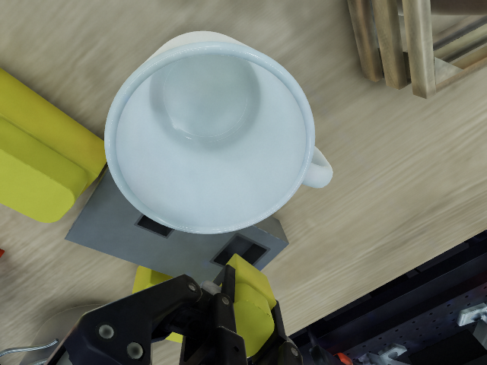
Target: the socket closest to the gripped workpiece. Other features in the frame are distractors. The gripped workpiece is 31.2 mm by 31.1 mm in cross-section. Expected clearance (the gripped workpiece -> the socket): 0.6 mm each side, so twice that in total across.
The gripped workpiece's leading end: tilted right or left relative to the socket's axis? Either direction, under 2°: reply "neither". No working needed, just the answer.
neither

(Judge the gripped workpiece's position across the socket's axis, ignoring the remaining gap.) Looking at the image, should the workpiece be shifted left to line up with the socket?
No

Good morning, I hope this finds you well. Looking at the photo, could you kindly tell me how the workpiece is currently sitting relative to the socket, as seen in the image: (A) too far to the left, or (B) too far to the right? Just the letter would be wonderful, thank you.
A

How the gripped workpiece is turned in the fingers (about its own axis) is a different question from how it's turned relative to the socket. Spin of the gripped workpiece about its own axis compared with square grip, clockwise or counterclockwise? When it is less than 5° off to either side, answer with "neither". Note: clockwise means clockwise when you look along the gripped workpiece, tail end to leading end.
neither

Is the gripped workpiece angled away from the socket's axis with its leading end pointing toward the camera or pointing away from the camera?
Away

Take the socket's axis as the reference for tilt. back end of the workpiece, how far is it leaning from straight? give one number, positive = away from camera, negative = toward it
-28°

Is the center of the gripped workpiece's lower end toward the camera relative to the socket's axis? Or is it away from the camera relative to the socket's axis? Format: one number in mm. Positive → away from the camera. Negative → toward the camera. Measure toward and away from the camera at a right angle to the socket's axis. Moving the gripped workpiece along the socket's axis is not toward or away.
1.3

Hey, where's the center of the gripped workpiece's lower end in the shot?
(238, 281)

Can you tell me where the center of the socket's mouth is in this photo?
(240, 255)

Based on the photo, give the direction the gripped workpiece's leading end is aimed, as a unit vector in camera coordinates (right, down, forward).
[-0.08, -0.07, 0.99]

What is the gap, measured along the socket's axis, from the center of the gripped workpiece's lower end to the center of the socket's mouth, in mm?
22.9

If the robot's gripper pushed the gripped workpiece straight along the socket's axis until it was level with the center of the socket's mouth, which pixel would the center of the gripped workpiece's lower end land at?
(234, 257)

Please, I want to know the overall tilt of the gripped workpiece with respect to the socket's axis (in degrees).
28
